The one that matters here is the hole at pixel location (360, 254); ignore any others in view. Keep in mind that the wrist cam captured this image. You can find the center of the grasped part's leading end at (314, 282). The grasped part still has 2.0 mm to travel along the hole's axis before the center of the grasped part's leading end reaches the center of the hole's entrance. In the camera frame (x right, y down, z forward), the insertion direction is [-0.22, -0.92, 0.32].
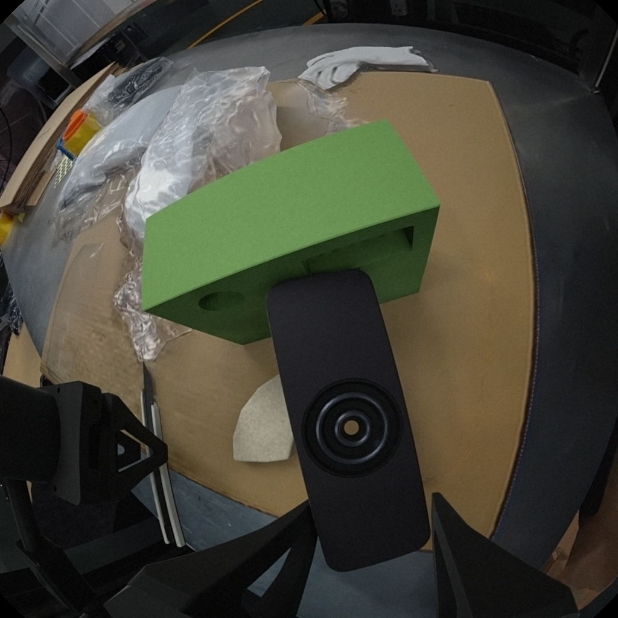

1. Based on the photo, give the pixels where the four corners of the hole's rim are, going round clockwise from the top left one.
(299, 261), (414, 224), (412, 250), (313, 281)
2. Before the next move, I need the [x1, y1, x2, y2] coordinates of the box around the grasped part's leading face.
[269, 264, 359, 298]
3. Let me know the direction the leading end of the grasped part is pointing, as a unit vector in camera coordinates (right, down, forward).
[-0.22, -0.93, 0.29]
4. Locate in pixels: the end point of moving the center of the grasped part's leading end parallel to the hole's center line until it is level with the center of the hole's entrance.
(313, 278)
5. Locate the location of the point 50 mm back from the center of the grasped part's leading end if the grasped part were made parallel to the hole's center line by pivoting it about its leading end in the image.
(343, 396)
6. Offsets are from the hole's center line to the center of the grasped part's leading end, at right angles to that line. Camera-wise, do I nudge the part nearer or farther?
nearer
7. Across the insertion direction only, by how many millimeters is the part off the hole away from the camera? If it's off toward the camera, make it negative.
+9 mm
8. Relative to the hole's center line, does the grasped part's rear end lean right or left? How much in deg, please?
left, 1°
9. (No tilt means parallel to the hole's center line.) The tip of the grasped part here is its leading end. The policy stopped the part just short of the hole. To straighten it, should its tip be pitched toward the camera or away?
Its tip should be pitched away from the camera.
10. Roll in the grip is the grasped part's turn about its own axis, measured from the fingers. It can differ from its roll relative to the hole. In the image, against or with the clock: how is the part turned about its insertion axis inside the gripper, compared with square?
with the clock
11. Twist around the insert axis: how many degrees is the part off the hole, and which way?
16°, clockwise
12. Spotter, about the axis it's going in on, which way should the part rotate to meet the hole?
Counterclockwise
